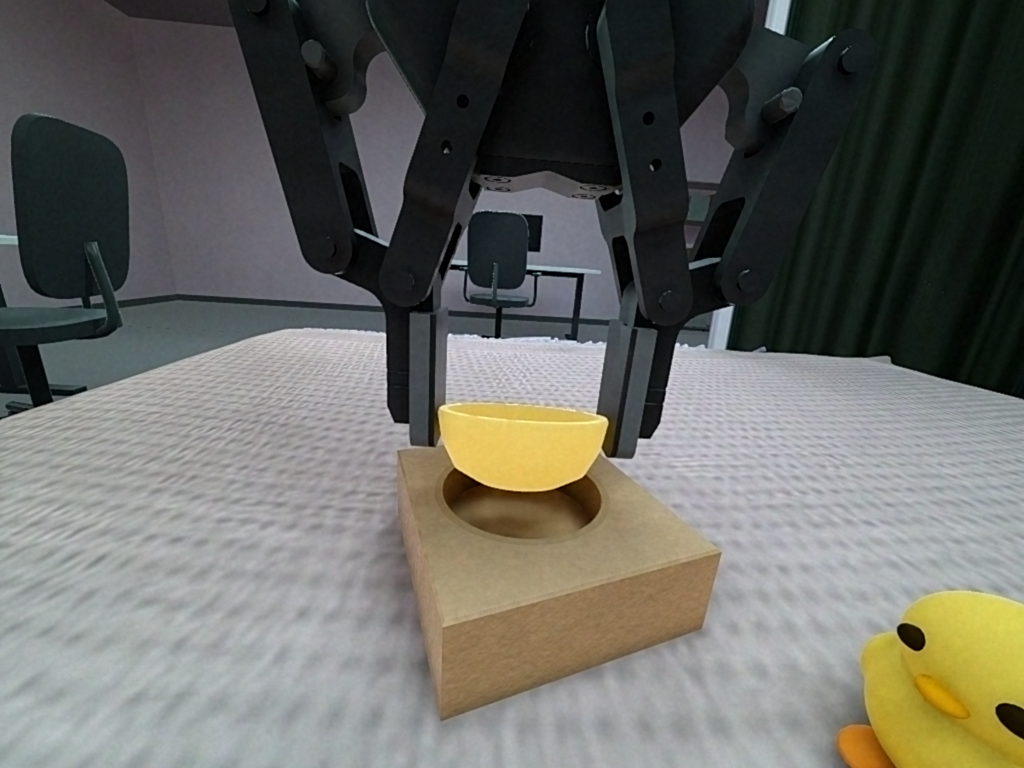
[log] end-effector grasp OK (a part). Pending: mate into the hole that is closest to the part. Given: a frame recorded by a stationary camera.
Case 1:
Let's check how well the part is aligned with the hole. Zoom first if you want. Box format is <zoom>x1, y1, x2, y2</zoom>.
<zoom>290, 270, 630, 610</zoom>
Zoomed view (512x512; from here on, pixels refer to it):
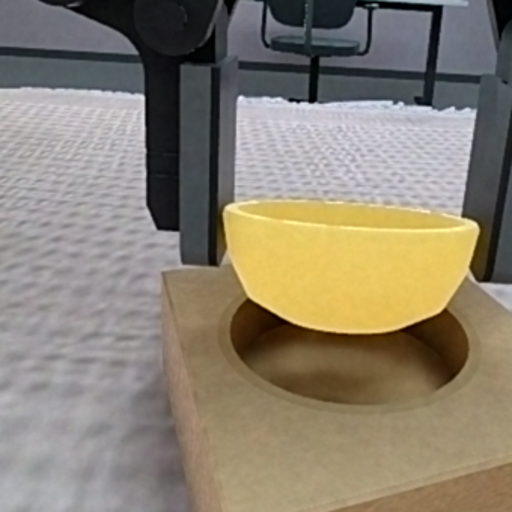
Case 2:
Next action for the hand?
Tilt the part's top 15 deg toward the viewer, pivoting on its leading end. Shift the part 1.4 mm to the right and 1.8 mm away from the viewer. Then guide it straight in.
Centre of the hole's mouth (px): (349, 327)
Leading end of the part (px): (343, 313)
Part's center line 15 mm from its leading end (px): (348, 237)
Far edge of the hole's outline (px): (353, 274)
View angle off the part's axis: 75 deg
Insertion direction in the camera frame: [-0.07, 0.95, 0.29]
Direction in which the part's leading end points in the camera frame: [-0.07, 1.00, 0.04]
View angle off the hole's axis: 59 deg
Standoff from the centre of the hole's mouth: 4.1 mm
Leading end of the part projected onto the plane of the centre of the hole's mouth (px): (342, 331)
